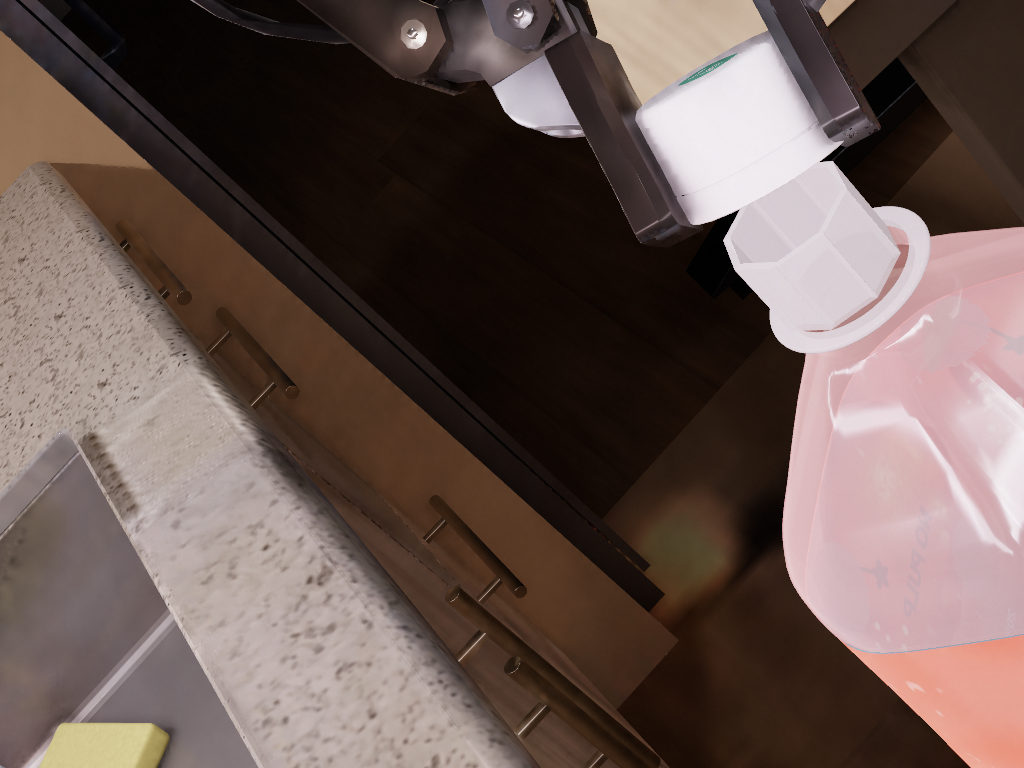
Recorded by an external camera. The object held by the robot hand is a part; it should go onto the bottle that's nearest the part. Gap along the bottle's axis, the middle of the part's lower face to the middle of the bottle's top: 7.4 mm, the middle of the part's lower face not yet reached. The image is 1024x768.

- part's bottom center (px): (769, 178)
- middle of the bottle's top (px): (783, 215)
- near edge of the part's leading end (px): (787, 186)
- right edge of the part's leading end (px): (850, 131)
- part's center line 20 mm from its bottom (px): (712, 78)
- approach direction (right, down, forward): [0.62, 0.59, 0.51]
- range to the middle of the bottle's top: 35.1 cm
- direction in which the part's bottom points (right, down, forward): [0.52, 0.83, 0.19]
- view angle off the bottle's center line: 57 degrees
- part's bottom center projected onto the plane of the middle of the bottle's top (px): (793, 205)
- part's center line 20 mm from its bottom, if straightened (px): (703, 101)
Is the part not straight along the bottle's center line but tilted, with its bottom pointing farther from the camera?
no
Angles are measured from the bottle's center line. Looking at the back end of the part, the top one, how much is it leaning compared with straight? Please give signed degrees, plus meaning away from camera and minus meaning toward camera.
+22°
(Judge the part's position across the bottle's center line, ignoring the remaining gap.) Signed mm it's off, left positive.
-2.4 mm
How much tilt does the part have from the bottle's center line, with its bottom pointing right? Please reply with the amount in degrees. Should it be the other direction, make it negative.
-11
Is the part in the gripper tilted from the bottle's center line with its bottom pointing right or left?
left
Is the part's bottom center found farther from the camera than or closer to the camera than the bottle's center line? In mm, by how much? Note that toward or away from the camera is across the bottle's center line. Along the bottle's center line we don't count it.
farther, 0.3 mm
